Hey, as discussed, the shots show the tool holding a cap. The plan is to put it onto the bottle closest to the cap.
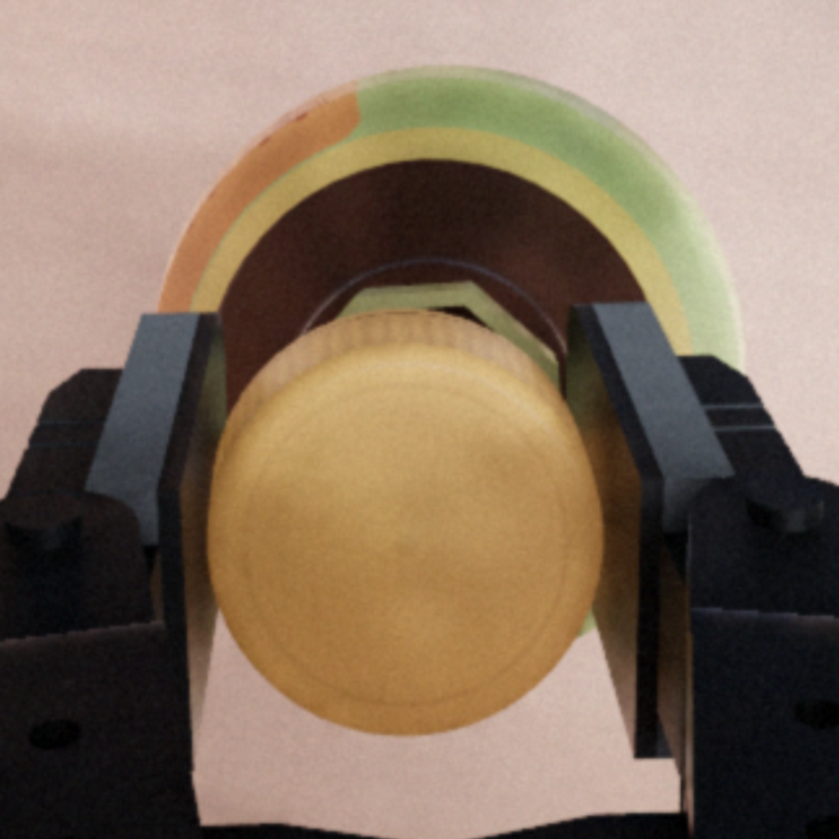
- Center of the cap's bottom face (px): [400, 492]
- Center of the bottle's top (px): [422, 433]
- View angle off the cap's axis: 14 degrees
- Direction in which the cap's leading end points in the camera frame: [-0.02, -0.04, 1.00]
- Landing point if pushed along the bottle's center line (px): [403, 483]
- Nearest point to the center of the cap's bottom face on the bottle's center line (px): [420, 441]
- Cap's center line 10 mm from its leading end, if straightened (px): [394, 514]

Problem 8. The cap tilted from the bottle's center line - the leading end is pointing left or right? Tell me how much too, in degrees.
Left, 5 degrees

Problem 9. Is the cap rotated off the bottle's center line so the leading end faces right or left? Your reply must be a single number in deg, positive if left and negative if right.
5

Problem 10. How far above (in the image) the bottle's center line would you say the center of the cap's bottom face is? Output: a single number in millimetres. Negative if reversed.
-4

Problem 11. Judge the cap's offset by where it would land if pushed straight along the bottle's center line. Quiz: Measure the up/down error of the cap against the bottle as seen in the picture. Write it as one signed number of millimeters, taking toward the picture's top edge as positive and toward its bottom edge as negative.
-4 mm

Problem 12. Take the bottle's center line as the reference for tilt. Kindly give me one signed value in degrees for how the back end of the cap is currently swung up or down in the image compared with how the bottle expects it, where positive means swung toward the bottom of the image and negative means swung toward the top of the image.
+4°

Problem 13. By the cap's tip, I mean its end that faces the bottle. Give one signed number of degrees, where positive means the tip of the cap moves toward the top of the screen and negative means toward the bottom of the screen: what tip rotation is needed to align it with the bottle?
-4
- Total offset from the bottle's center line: 5 mm
